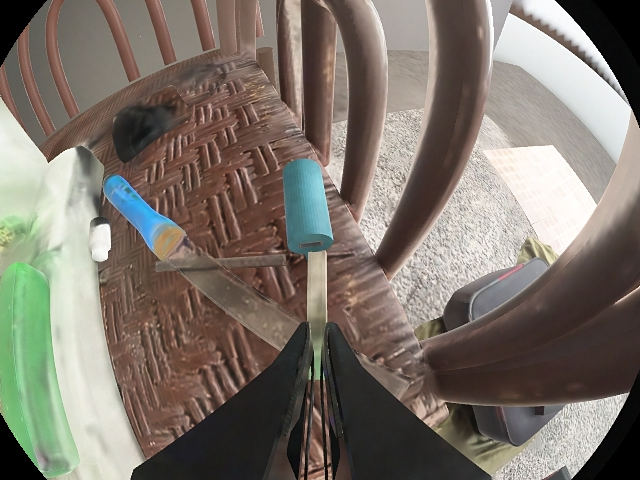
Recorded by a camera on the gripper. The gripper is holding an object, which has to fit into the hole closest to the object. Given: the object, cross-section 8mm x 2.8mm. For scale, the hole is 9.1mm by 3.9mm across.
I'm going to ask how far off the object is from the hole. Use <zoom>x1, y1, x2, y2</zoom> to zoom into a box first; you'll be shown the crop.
<zoom>250, 220, 350, 320</zoom>
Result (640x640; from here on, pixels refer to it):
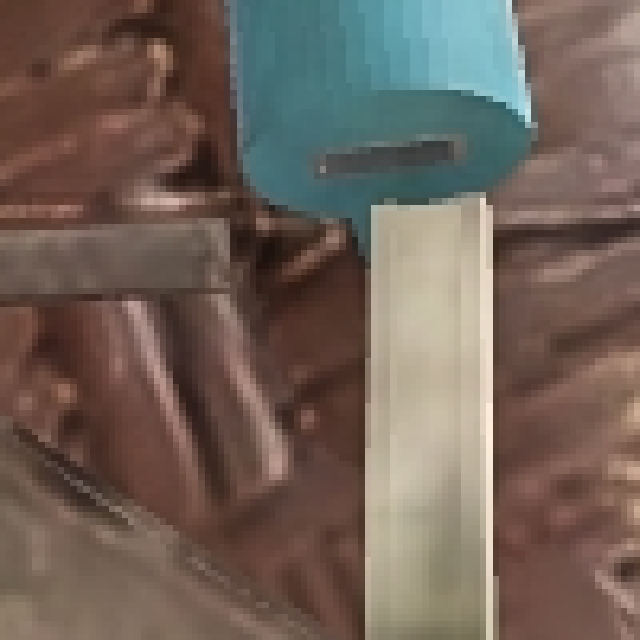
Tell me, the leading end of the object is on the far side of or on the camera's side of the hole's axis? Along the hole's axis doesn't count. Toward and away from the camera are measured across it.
far side
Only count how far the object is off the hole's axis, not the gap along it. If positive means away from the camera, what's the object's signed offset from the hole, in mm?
+2.4 mm
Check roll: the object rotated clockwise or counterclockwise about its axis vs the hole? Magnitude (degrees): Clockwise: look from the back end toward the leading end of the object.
13 degrees counterclockwise
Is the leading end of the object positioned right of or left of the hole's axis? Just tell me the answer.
right
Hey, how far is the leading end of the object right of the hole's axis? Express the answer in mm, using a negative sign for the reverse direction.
2.5
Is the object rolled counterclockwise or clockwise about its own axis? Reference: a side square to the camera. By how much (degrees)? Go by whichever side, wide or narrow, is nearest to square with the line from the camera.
15 degrees counterclockwise
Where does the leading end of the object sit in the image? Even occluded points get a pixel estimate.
[430, 207]
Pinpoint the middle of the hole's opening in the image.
[388, 158]
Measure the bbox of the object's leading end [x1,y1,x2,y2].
[371, 193, 489, 219]
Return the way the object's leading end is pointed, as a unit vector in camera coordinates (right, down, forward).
[0.00, -0.90, 0.45]
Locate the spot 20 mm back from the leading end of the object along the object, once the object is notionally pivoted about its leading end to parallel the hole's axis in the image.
[468, 476]
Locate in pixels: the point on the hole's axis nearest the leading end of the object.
[393, 198]
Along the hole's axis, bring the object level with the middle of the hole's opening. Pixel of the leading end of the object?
[425, 167]
